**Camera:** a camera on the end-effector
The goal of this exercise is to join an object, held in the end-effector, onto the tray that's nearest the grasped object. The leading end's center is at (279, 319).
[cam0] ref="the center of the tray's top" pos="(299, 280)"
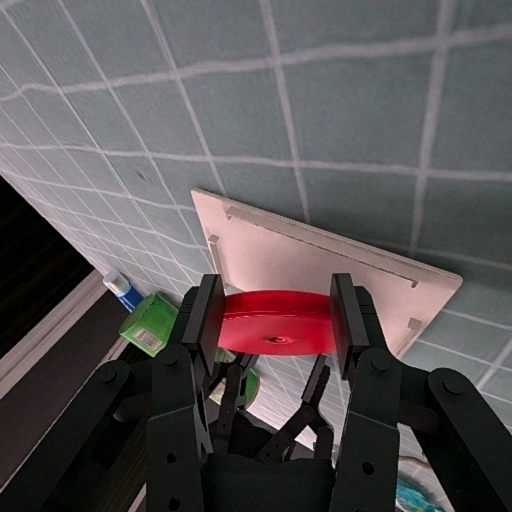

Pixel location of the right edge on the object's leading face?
(357, 325)
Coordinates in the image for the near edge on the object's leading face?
(296, 288)
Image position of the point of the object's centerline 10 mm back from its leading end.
(279, 336)
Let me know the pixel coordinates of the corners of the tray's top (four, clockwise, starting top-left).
(185, 187), (469, 282), (398, 361), (219, 280)
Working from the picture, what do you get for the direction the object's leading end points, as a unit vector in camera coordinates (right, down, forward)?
[0.04, -0.87, 0.49]
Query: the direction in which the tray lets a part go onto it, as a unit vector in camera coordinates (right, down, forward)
[0.49, -0.73, 0.48]
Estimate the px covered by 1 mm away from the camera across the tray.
0.8
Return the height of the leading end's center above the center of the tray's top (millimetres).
25.9 mm
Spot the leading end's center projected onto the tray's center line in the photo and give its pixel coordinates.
(281, 315)
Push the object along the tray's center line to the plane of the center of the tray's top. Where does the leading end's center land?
(297, 286)
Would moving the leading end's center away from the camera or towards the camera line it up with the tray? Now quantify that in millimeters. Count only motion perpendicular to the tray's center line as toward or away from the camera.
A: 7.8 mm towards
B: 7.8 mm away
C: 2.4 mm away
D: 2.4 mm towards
A
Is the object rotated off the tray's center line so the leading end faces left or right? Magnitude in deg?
Left, 27.1 degrees
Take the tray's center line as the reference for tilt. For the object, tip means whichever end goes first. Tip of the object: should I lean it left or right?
Right.
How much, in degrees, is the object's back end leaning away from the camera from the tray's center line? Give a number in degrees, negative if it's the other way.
+1.3
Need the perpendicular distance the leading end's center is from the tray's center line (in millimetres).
7.8 mm
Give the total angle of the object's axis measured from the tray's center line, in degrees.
27.1 degrees
